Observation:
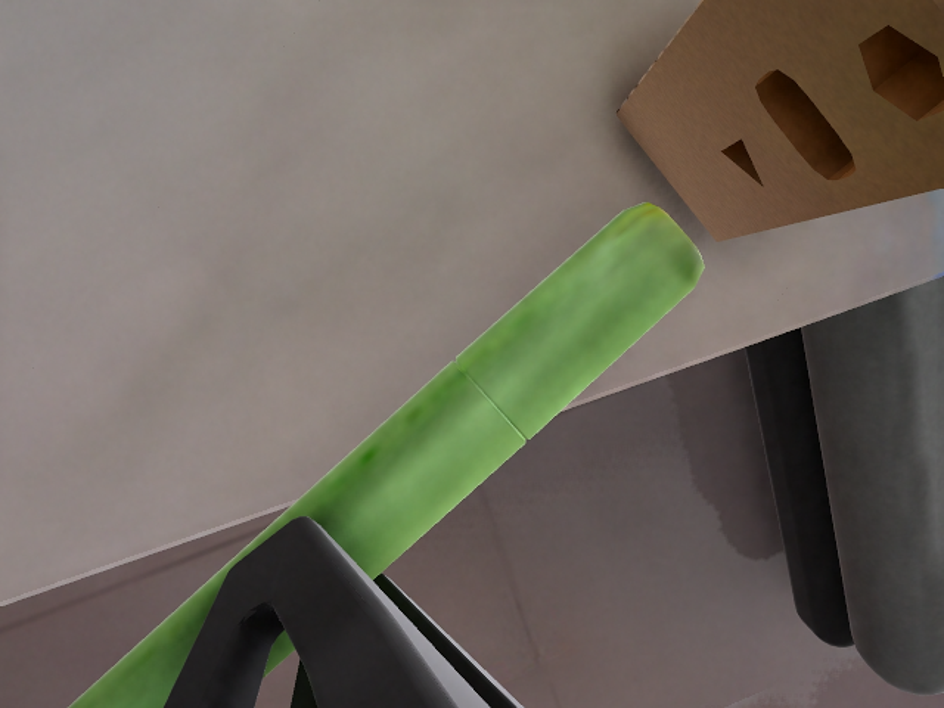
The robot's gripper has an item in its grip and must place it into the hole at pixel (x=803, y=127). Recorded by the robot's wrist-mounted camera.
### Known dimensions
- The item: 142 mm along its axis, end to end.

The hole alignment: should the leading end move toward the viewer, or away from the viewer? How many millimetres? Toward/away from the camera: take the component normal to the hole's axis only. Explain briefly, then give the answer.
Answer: Leading end at (675, 232), hole at (803, 127)
Gap along the axis ≈ 20.5 mm
Pushed straight in, it lands at (783, 145)
Its miss has a component of 27.4 px away from the viewer
Scale that way ≈ 3.14 px/mm
Offset = 27.4 / 3.14 = 8.7 mm
=> toward, 8.7 mm
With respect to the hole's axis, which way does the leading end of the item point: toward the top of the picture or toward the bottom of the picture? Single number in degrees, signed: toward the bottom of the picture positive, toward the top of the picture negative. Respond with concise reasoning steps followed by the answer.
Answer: Leading end at (675, 232)
50 mm back along its center line: (428, 455)
If it were straight, that would be at (420, 440)
The difference has a component of 16.2 px toward the bottom of the picture
At about 6.6 px/mm, that's 16.2 / 6.6 = 2.5 mm
Its rear end leans asin(2.5 / 50) = 3° that way, so its leading end points toward the top of the picture
=> -3
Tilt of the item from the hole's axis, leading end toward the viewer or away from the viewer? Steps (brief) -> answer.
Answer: If it were straight, the item would be seen about 76° from end-on
It's seen about 73° from end-on
Its rear end leans 76 - 73 = 3° toward the viewer, so its leading end points away from the viewer
=> away
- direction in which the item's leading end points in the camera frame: [0.74, -0.67, 0.01]
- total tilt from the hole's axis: 4°
